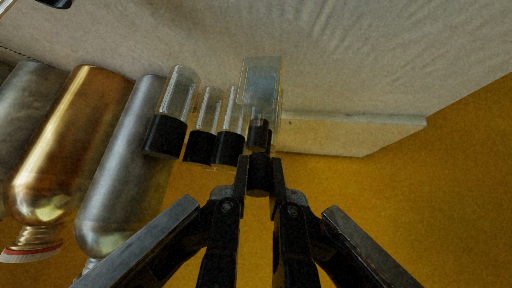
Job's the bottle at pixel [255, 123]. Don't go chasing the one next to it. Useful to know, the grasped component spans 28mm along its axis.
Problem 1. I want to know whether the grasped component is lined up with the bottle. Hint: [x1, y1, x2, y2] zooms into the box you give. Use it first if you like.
[220, 90, 340, 210]
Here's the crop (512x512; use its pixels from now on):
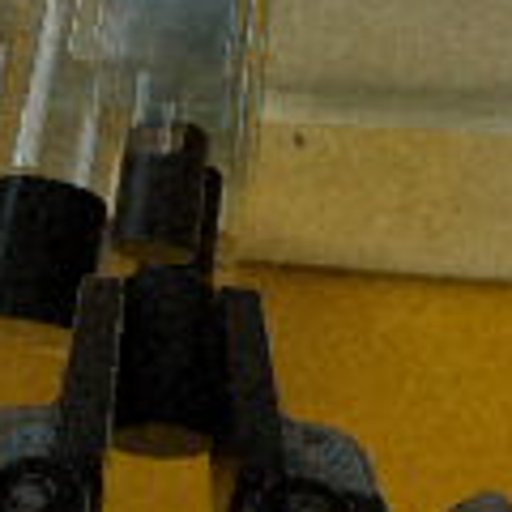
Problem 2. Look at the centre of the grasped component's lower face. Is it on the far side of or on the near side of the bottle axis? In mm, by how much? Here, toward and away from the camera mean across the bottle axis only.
5.6 mm to the far side
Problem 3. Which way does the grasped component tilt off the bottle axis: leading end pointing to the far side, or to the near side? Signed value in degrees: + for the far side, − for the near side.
16.8
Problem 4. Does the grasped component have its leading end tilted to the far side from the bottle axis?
Yes
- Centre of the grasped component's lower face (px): (166, 295)
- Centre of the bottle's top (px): (150, 141)
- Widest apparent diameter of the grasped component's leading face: 103 px
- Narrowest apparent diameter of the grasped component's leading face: 50 px
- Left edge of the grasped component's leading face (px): (115, 291)
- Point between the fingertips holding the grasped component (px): (167, 320)
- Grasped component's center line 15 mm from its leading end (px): (163, 371)
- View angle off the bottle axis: 64.4°
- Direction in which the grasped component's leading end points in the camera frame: [0.05, -0.82, 0.57]
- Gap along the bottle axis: 28.4 mm
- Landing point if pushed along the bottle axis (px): (183, 157)
